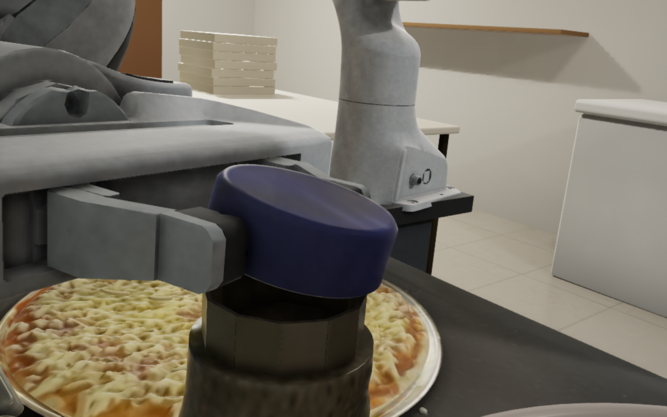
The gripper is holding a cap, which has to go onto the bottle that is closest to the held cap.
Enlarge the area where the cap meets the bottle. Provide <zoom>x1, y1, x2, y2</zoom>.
<zoom>130, 97, 450, 417</zoom>
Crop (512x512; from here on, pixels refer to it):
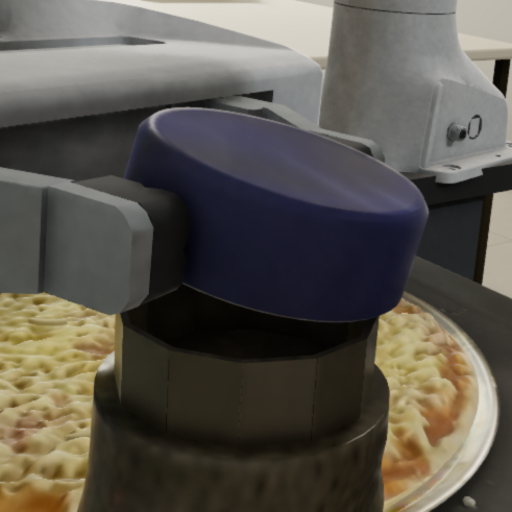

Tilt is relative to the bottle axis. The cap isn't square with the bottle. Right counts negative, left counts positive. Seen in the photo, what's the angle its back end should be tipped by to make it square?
13°

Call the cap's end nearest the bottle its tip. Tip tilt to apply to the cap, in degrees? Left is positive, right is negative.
-13°

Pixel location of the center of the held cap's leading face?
(259, 252)

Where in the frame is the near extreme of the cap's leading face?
(255, 313)

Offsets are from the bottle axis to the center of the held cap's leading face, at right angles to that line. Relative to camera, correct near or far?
Near

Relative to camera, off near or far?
Far

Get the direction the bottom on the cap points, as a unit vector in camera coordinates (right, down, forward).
[-0.29, 0.92, 0.25]

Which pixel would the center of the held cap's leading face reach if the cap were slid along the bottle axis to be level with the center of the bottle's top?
(256, 300)

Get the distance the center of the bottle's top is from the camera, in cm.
19.5 cm

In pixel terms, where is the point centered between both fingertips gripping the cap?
(285, 218)

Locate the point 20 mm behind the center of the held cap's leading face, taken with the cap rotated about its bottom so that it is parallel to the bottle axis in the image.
(265, 152)

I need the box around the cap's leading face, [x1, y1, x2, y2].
[112, 193, 399, 325]

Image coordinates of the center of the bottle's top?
(249, 304)

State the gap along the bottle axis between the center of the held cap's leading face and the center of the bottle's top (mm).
10.0 mm
